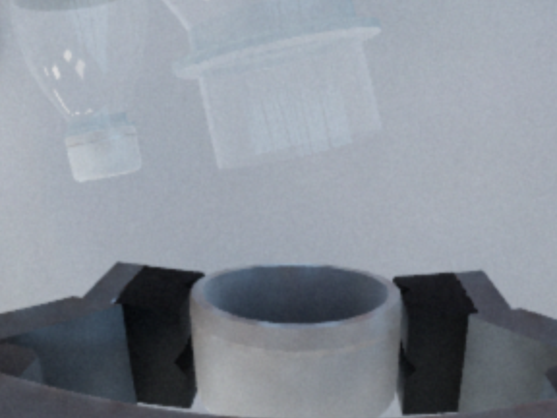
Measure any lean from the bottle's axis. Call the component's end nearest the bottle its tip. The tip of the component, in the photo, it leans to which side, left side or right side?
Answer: right

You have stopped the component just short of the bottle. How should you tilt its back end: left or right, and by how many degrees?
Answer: Right, 14°

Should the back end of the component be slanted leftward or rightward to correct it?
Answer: It should be slanted rightward.

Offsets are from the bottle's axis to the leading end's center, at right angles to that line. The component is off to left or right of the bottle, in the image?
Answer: Left

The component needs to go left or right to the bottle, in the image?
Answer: Right

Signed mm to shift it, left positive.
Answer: -6 mm
